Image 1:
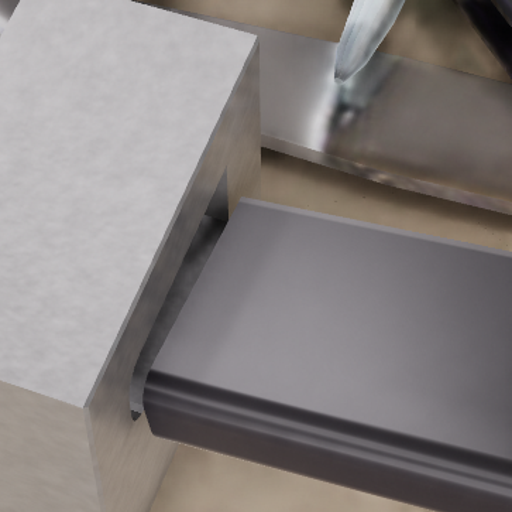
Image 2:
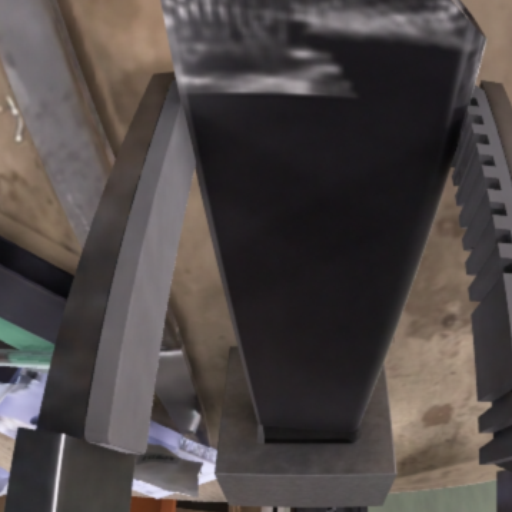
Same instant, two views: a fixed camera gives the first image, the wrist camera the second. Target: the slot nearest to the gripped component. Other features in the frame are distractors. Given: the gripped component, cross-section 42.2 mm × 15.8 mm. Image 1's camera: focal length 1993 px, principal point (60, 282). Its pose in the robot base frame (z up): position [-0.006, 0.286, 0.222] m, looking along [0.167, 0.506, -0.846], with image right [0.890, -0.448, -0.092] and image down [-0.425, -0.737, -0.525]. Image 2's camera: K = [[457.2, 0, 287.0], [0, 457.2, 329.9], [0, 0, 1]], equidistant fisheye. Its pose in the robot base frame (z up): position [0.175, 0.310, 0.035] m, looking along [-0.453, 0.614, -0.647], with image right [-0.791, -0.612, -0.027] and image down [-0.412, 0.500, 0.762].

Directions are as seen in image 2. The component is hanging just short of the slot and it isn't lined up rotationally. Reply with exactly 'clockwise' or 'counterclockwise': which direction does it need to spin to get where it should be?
counterclockwise
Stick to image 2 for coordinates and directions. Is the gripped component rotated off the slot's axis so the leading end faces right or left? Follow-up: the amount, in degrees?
Left, 1 degree
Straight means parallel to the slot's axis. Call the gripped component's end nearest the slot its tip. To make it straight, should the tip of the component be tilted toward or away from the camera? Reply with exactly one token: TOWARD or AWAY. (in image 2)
TOWARD
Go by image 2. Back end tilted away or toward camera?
toward
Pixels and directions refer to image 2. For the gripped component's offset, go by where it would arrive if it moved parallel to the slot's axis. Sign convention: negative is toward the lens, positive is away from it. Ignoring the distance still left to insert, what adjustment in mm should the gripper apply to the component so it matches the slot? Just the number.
-5.0
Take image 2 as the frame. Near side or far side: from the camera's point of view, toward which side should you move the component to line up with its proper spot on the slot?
Near side
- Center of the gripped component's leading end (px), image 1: (199, 321)
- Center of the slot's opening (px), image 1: (180, 297)
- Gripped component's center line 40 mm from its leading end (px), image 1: (430, 375)
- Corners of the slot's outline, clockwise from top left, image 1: (226, 165), (228, 222), (133, 432), (126, 381)
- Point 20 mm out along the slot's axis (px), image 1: (296, 334)
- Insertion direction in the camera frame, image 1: [-0.91, -0.29, 0.28]
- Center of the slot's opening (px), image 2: (309, 425)
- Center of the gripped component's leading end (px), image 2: (310, 411)
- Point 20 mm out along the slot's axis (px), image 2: (309, 400)
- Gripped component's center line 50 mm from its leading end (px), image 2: (314, 359)
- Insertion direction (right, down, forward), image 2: [0.04, 0.65, 0.76]
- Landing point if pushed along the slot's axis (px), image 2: (310, 415)
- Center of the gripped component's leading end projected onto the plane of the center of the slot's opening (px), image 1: (181, 315)
